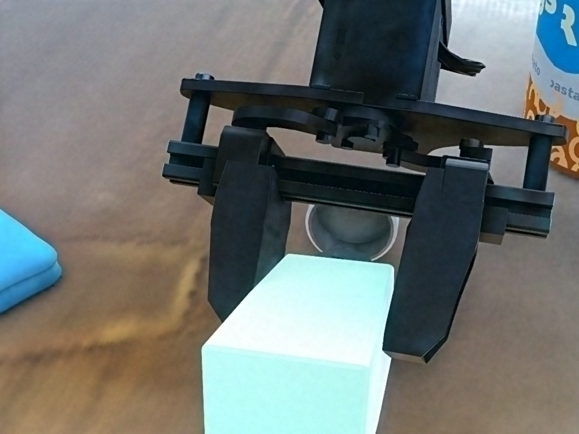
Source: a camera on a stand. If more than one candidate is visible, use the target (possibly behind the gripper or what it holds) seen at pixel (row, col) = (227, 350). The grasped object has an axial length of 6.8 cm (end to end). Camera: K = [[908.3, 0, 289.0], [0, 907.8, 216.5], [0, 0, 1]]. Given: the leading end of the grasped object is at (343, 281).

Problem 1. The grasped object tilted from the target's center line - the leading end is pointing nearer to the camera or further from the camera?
further
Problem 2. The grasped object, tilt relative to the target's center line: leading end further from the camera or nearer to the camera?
further
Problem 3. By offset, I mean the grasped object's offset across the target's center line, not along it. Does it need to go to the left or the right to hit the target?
left
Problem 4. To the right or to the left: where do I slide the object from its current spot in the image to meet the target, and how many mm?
To the left, 1.3 mm
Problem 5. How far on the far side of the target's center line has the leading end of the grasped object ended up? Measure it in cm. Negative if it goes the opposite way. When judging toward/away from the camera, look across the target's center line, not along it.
+0.37
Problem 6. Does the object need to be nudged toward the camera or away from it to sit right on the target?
Toward it
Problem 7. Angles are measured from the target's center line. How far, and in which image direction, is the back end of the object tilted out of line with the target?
6° to the left
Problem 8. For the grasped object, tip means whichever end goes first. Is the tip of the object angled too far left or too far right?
Too far right
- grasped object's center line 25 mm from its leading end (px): (323, 324)
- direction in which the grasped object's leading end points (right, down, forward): [0.26, -0.38, 0.89]
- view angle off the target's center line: 35°
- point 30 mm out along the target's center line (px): (336, 290)
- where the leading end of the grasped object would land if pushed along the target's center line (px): (352, 238)
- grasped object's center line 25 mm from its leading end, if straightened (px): (330, 340)
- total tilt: 12°
